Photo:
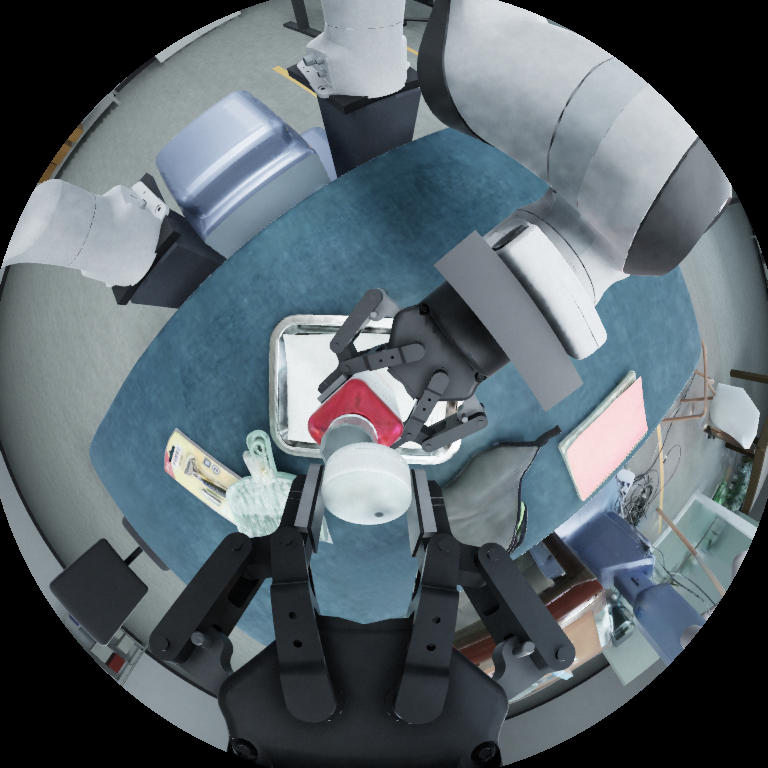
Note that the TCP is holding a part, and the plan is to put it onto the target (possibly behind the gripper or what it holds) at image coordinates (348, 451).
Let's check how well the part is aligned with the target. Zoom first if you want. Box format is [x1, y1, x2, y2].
[280, 360, 450, 530]
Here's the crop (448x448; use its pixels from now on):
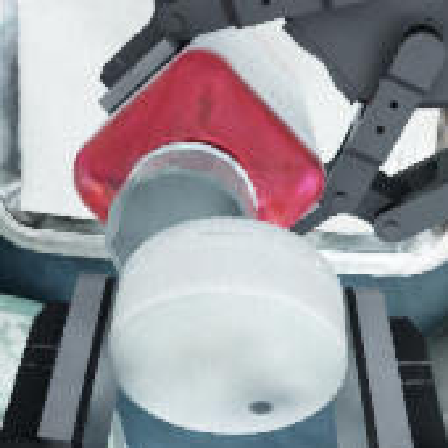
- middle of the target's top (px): [180, 240]
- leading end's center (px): [230, 298]
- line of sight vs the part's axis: 47°
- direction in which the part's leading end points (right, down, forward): [-0.01, -0.47, 0.88]
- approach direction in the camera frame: [-0.02, -0.15, 0.99]
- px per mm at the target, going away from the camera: 4.0
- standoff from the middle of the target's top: 32.4 mm
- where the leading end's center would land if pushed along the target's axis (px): [235, 233]

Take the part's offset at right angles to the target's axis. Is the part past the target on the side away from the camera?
No

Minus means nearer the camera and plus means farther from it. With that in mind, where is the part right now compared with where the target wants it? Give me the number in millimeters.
-3.9 mm

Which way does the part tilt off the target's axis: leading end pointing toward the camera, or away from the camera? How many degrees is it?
20° toward

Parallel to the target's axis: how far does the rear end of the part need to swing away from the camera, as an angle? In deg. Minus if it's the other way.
-20
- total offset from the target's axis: 12.6 mm
